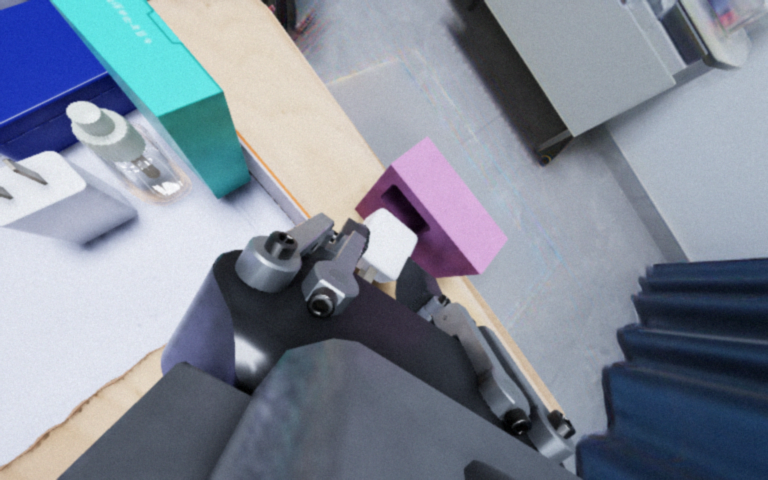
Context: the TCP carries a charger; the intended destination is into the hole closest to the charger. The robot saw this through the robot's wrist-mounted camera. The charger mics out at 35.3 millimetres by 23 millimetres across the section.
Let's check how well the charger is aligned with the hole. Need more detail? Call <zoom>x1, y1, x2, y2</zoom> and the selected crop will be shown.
<zoom>310, 140, 480, 310</zoom>
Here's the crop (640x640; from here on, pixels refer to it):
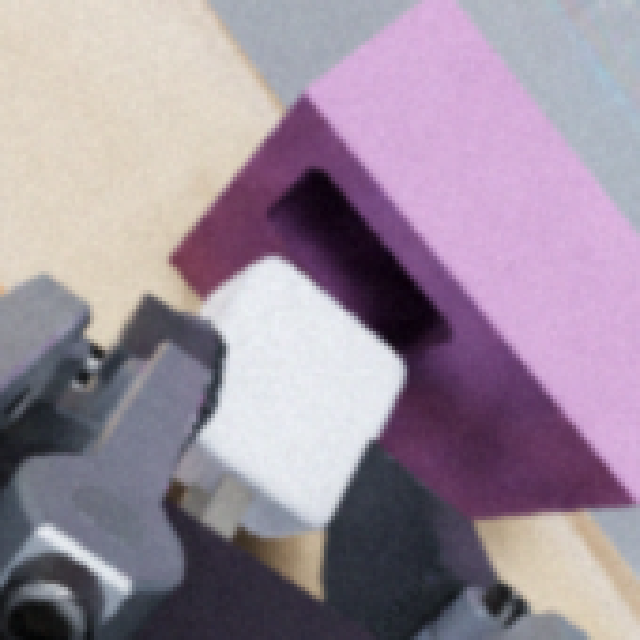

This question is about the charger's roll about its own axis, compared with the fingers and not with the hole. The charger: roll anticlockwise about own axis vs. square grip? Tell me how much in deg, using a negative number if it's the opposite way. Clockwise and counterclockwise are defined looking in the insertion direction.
-7

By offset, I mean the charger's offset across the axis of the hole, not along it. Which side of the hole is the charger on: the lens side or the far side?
the far side

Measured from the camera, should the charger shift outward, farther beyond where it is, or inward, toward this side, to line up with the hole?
Inward

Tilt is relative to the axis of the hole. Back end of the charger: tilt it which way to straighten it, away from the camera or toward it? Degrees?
Away from the camera, 6°

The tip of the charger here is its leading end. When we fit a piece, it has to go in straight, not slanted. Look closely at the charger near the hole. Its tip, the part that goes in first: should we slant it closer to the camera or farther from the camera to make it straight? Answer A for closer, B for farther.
A

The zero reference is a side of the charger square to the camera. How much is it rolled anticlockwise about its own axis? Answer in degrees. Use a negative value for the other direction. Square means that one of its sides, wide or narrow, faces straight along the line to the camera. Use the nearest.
-20

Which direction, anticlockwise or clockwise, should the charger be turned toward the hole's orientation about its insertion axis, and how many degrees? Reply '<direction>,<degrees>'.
anticlockwise,5

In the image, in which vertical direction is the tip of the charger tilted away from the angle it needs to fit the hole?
Up

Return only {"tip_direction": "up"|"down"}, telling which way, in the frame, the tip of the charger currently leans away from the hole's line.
{"tip_direction": "up"}
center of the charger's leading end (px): (314, 320)
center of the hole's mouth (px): (355, 272)
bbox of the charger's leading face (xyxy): [223, 246, 410, 384]
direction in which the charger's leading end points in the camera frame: [0.43, -0.77, 0.47]
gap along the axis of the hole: 7.0 mm
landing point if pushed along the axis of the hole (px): (339, 298)
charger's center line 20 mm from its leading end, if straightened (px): (241, 388)
